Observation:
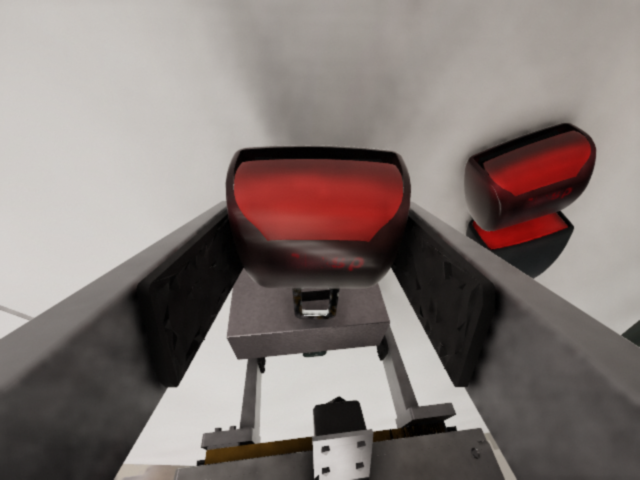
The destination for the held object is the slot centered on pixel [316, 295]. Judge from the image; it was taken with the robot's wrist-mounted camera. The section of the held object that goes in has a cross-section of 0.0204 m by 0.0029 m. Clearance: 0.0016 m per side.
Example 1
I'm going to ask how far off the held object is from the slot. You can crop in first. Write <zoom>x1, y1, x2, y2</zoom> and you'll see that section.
<zoom>210, 190, 410, 390</zoom>
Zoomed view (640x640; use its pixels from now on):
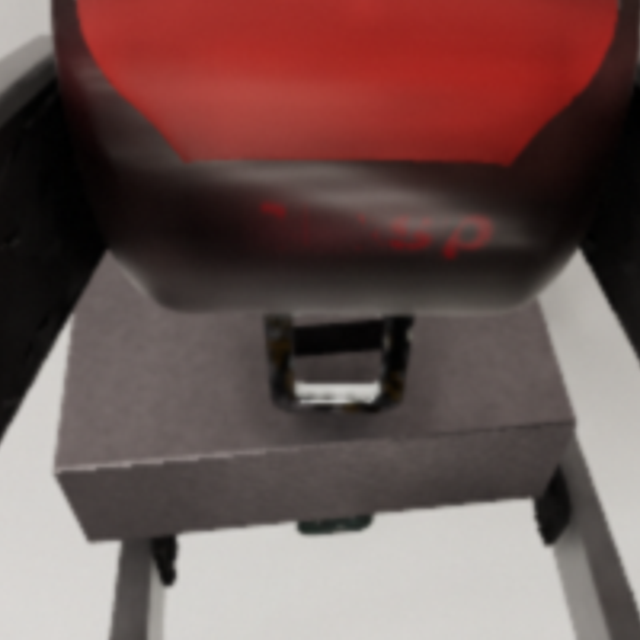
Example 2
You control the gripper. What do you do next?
Twist the held object 6° anticlockwise, as seen from its rear end. Move the held object 14.5 mm further from the camera. Then slide it straight in.
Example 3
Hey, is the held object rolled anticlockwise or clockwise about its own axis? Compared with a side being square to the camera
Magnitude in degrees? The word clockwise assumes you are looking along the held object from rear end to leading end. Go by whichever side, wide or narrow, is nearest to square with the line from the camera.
Anticlockwise, 1°
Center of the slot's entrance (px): (340, 337)
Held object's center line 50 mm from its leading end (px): (342, 202)
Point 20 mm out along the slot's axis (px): (343, 268)
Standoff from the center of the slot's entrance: 3.2 mm
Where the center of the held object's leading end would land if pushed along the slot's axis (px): (336, 416)
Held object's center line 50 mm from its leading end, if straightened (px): (346, 200)
